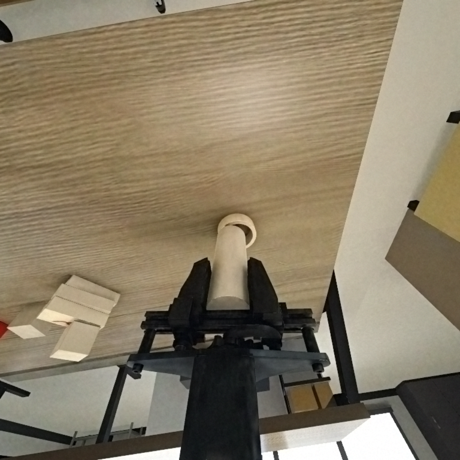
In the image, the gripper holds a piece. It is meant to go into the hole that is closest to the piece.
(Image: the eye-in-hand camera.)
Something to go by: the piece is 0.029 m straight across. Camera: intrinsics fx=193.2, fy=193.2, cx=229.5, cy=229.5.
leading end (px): (231, 237)
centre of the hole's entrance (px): (237, 236)
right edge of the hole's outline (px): (252, 234)
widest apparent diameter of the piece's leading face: 28 px
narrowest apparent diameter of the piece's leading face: 24 px
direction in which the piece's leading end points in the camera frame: [0.03, -0.49, 0.87]
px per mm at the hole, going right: 0.9
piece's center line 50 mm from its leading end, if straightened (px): (236, 274)
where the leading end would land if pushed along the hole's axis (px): (231, 235)
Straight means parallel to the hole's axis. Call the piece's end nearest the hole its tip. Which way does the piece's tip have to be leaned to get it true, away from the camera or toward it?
Toward
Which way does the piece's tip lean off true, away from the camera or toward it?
Away
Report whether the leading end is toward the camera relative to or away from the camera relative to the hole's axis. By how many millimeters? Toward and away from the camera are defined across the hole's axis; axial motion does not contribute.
toward, 2.9 mm
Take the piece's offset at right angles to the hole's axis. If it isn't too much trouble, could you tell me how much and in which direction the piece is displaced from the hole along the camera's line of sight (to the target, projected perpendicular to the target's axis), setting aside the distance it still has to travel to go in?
2.9 mm toward the camera
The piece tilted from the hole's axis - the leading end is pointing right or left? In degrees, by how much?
right, 6°
